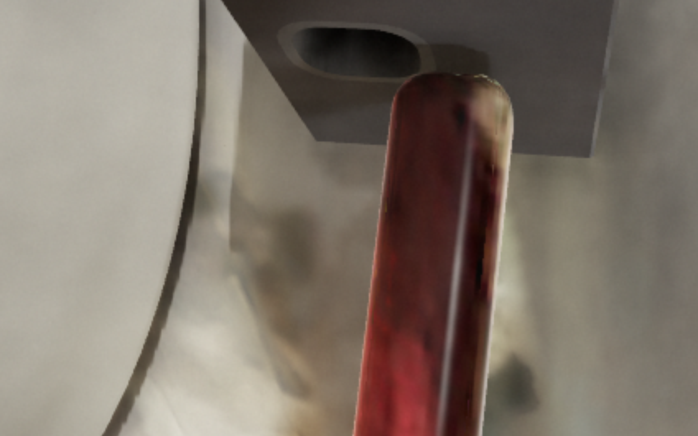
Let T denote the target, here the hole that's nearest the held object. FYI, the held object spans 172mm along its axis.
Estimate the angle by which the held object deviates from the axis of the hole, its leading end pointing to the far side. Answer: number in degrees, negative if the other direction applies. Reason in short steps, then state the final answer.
If it were straight, the held object would be seen about 68° from end-on
It's seen about 69° from end-on
Its rear end leans 69 - 68 = 1° to the far side, so its leading end points to the near side
Answer: -1

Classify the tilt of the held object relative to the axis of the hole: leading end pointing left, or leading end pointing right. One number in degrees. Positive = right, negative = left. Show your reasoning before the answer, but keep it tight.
Leading end at (456, 80)
30 mm back along its center line: (432, 311)
If it were straight, that would be at (431, 310)
The difference has a component of 1.8 px right
At about 8.01 px/mm, that's 1.8 / 8.01 = 0.2 mm
Its rear end leans asin(0.2 / 30) = 0° that way
Answer: 0

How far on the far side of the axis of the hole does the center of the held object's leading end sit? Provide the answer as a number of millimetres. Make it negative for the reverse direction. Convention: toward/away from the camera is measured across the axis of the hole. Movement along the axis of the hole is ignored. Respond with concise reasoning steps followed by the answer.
Leading end at (456, 80), hole at (357, 53)
Gap along the axis ≈ 2.8 mm
Pushed straight in, it lands at (458, 59)
Its miss has a component of 7.0 px to the near side
Scale that way ≈ 3.22 px/mm
Offset = 7.0 / 3.22 = 2.2 mm
Answer: -2.2
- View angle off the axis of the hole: 67°
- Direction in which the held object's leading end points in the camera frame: [0.10, -0.99, 0.09]
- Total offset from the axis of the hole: 13.2 mm
